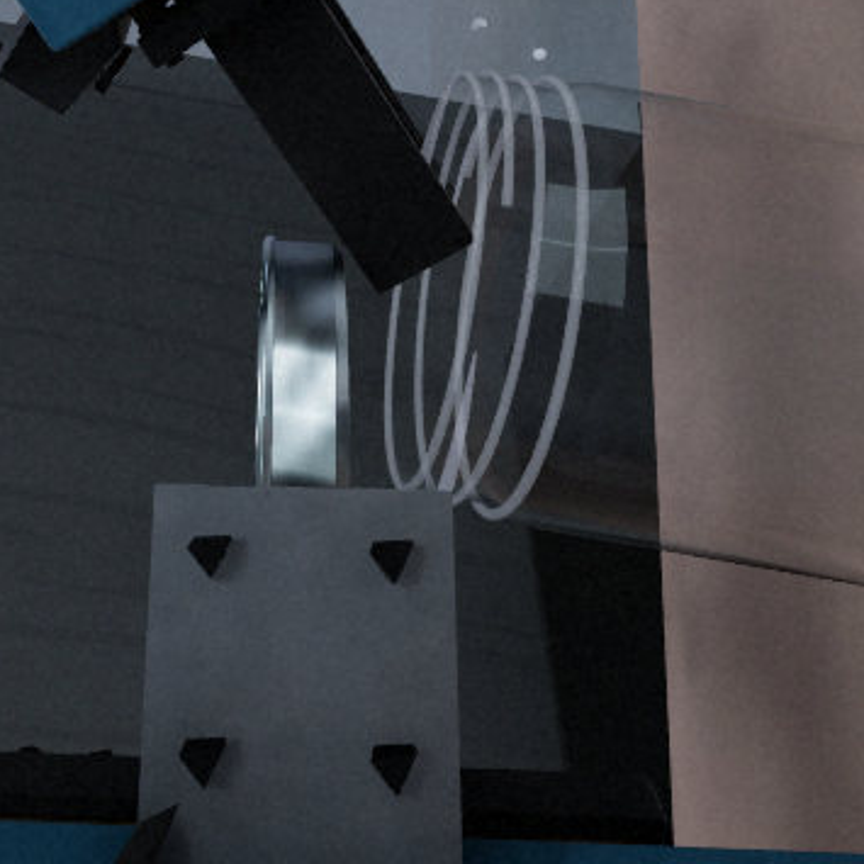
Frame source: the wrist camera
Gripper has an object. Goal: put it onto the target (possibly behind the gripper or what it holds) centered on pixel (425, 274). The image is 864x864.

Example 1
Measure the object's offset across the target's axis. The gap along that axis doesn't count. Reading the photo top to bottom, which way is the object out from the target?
Toward the bottom
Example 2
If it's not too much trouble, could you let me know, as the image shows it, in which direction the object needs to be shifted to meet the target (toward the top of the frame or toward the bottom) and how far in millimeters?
Toward the top of the frame, 35.6 mm
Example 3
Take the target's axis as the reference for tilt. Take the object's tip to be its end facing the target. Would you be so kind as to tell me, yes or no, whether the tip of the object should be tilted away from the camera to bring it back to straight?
Yes
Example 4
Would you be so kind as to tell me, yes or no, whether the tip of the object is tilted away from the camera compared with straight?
No
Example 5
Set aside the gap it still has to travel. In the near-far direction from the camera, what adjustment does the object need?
Move it nearer the camera.
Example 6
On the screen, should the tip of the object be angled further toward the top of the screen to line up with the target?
No
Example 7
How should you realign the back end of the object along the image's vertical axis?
Tilt it up
